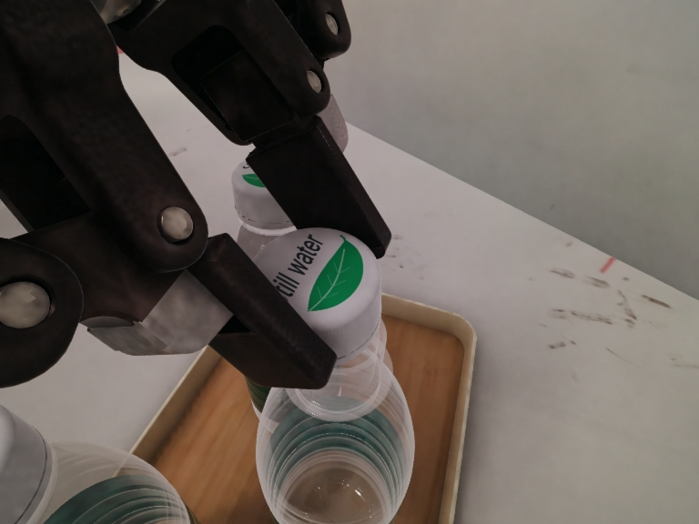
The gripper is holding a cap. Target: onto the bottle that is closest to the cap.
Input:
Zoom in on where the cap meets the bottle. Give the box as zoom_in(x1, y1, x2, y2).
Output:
zoom_in(150, 200, 410, 460)
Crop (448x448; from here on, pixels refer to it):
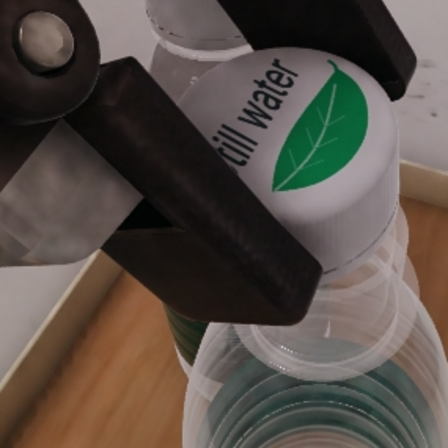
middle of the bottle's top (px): [325, 227]
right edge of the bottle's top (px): [409, 226]
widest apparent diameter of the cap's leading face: 220 px
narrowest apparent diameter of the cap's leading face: 178 px
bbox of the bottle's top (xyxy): [241, 164, 409, 301]
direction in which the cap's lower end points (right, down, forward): [0.02, 0.67, 0.74]
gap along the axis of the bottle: 5.2 mm
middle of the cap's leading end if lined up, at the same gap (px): [326, 206]
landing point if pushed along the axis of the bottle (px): [290, 214]
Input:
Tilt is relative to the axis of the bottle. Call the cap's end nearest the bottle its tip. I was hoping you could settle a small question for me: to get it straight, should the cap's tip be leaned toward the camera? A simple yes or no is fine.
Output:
Yes
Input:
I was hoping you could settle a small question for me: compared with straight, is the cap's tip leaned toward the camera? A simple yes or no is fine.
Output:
No
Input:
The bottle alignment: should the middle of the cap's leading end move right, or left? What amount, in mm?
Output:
5.4 mm right
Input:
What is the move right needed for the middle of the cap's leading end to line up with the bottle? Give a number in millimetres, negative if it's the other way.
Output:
5.4
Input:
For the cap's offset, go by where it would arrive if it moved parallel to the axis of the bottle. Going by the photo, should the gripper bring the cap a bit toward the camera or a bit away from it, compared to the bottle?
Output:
A bit toward the camera, 2.5 mm.
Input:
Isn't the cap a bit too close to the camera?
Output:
No
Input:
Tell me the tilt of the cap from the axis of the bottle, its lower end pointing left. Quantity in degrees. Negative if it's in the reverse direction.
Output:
-3
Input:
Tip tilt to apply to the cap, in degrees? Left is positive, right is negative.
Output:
+3°
